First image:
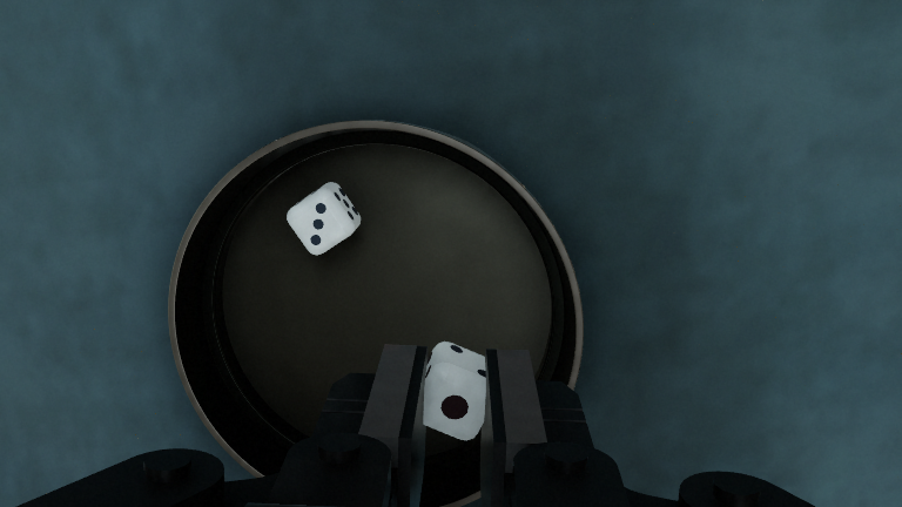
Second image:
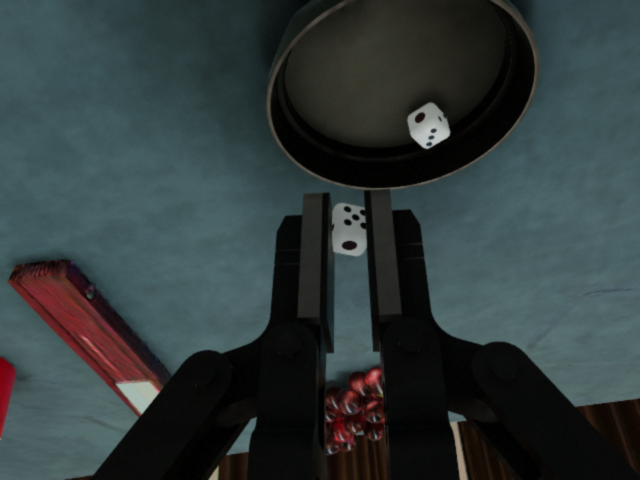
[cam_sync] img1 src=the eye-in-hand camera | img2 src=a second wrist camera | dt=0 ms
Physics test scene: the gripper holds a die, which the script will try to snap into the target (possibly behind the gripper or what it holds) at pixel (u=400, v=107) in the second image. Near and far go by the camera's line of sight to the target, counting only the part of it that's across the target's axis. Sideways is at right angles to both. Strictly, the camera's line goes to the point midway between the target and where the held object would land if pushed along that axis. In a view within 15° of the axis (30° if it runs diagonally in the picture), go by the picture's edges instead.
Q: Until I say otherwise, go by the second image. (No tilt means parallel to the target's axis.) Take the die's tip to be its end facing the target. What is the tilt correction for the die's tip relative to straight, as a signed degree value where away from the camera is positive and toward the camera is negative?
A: -5.7°
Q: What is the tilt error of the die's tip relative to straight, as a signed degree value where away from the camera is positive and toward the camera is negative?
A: +5.7°
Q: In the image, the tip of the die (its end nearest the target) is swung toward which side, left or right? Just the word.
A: right
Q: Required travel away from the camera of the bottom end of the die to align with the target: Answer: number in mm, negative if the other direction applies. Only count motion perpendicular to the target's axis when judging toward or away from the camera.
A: -3.6
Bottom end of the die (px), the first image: (456, 374)
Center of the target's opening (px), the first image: (371, 330)
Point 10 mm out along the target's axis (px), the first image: (362, 347)
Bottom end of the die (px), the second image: (348, 214)
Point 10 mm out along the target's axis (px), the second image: (405, 130)
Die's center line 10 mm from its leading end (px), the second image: (349, 242)
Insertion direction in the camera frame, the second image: [-0.07, -0.84, 0.55]
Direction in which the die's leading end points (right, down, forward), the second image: [0.02, -0.79, 0.62]
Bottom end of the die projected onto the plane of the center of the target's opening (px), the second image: (338, 126)
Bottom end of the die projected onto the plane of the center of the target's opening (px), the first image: (472, 310)
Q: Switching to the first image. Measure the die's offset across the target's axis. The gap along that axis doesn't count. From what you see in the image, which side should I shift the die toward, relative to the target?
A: The left
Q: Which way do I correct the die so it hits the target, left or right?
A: left
